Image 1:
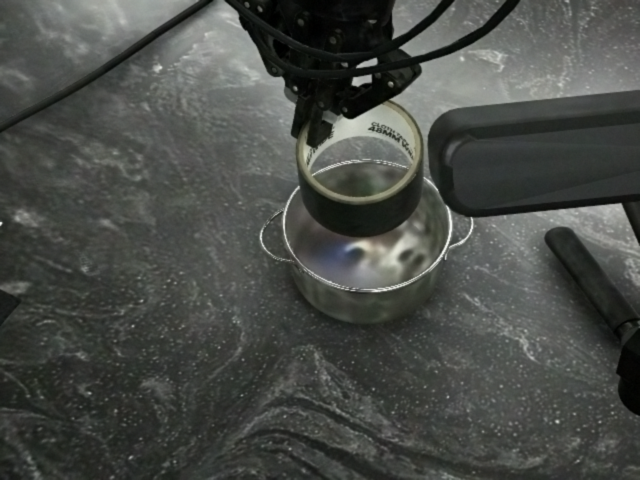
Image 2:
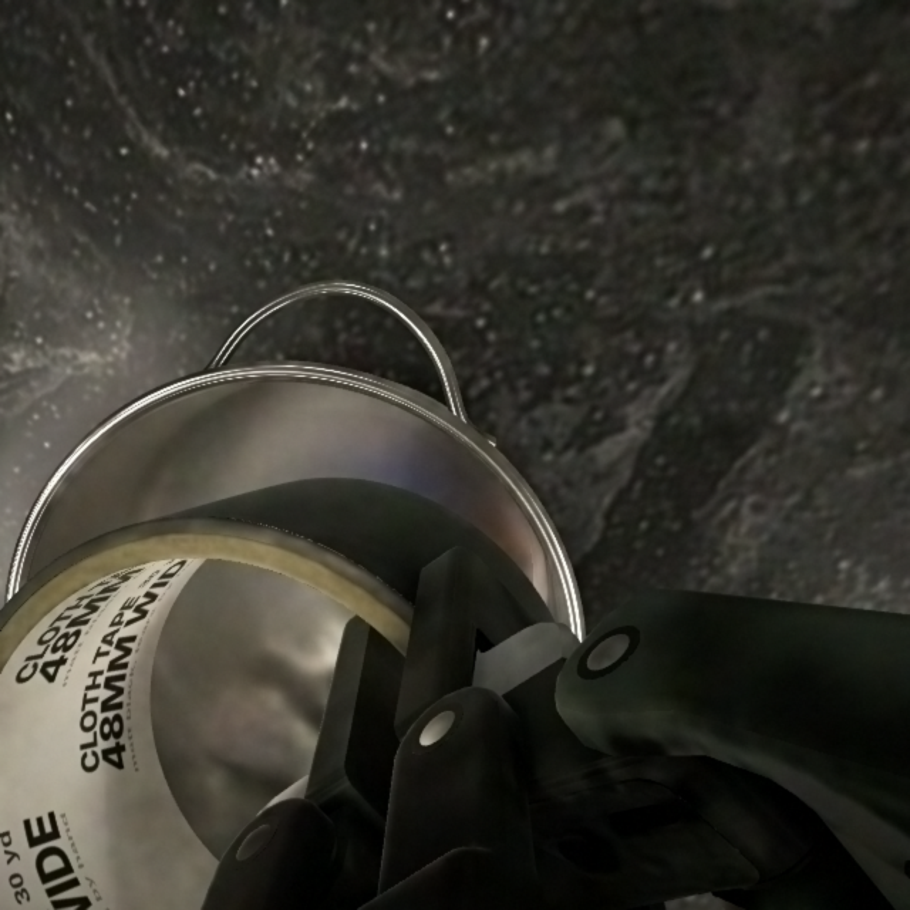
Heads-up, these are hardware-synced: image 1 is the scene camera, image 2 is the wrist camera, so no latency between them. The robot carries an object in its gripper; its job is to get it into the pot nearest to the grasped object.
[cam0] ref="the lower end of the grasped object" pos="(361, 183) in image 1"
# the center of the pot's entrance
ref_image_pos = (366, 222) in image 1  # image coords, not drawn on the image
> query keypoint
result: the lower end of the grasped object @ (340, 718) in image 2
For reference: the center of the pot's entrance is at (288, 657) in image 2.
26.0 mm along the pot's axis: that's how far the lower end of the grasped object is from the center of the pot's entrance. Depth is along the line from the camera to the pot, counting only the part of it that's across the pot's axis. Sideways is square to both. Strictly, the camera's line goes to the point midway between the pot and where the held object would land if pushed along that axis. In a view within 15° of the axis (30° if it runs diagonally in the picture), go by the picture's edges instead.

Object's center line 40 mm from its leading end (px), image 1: (359, 154)
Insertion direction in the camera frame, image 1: [0.01, 0.63, 0.78]
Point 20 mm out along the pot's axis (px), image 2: (264, 698)
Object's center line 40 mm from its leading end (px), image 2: (240, 813)
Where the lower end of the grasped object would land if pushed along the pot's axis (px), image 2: (362, 662)
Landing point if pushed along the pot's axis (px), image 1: (361, 206)
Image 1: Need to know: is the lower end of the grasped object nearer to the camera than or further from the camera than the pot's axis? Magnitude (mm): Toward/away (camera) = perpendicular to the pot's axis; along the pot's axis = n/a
Further, 15.0 mm
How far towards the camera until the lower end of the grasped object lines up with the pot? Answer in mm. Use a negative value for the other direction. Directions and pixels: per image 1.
+15.0
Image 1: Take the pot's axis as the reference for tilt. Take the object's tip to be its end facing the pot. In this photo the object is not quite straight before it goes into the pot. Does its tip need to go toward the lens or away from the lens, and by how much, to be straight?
Toward the lens, 12°
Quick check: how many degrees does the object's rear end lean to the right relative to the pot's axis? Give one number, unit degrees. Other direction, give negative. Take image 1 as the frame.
-2
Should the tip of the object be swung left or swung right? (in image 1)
It should be swung left.
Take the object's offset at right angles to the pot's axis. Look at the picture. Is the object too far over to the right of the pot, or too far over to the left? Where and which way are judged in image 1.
left
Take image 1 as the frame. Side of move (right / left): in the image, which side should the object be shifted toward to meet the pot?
Right
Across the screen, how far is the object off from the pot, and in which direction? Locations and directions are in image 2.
14.3 mm to the right
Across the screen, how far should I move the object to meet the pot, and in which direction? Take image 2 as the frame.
14.3 mm to the left
